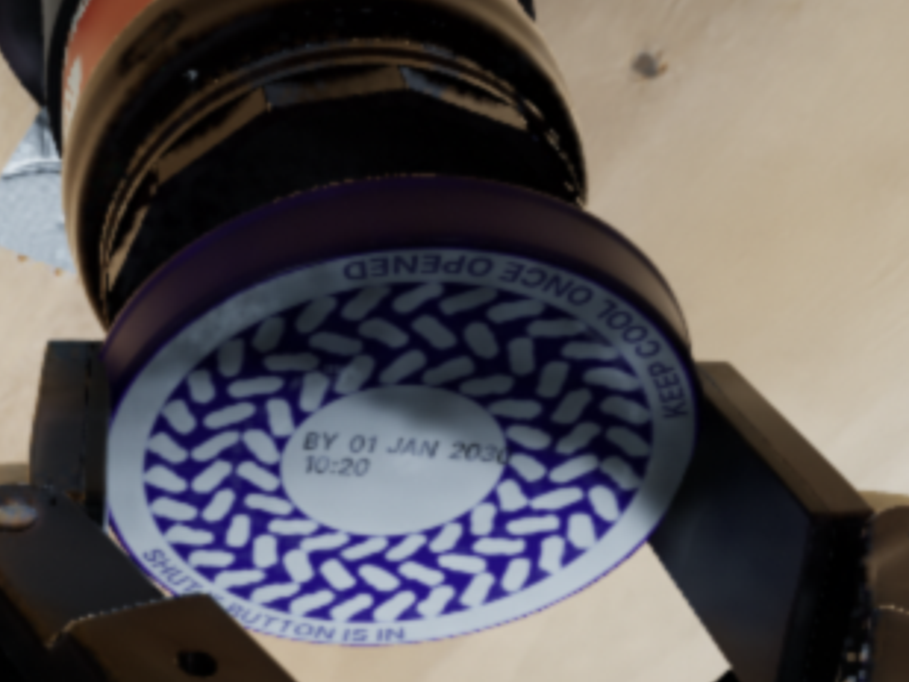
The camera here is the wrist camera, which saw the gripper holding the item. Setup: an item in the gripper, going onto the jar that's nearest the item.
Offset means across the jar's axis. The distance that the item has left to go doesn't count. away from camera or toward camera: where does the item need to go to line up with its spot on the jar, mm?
toward camera, 1 mm
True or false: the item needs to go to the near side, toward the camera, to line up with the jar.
True
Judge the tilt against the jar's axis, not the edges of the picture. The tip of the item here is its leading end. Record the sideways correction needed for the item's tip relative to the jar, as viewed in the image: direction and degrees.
Left, 5°
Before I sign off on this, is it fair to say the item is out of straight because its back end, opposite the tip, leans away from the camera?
Yes
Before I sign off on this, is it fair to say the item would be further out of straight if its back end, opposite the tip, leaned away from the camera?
Yes
